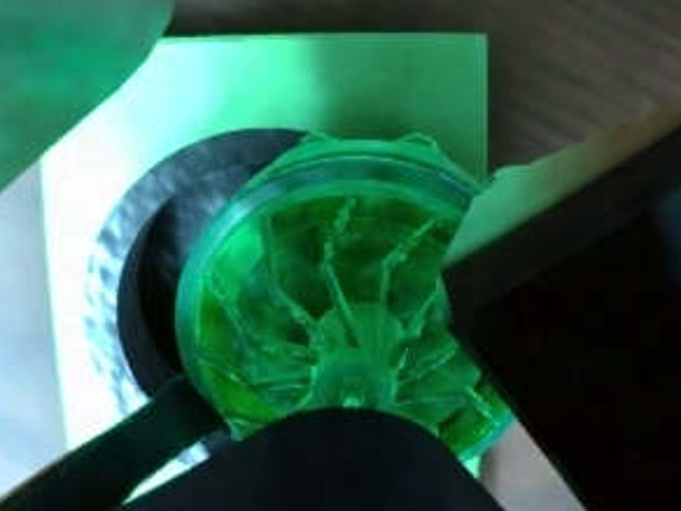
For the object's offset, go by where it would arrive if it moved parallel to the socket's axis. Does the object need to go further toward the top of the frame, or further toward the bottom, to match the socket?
Further toward the bottom
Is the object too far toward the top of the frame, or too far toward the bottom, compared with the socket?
Too far toward the top
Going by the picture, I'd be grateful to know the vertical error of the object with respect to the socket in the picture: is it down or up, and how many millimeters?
Up, 8.5 mm
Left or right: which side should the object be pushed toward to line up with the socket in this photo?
left
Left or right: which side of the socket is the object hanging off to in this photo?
right
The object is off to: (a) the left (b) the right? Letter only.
b
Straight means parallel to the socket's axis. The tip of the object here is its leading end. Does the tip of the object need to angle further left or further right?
Further left
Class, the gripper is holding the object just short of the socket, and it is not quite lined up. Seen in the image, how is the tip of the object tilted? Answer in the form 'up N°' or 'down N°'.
up 12°
